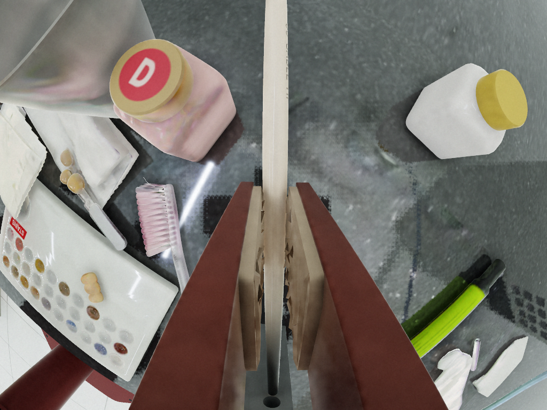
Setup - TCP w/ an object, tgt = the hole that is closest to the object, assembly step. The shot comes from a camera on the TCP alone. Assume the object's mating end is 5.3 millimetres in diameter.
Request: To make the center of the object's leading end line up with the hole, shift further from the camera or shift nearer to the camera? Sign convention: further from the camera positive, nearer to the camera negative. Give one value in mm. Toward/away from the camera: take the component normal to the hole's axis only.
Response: -4.7

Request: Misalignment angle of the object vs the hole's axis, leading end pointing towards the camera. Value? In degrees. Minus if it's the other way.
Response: -9

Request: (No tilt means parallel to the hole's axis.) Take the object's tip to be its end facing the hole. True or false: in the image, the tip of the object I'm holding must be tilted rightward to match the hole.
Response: False

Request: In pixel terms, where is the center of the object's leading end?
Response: (272, 393)

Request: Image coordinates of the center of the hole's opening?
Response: (271, 401)

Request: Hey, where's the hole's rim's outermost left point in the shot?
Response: (263, 400)

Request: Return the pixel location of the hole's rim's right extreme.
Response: (280, 403)

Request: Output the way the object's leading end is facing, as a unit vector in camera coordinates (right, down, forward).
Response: [-0.01, 0.97, 0.23]

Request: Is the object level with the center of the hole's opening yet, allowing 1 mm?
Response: yes

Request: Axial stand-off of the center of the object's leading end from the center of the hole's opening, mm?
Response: 0.3 mm

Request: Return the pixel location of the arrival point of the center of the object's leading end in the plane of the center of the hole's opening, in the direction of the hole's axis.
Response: (272, 394)
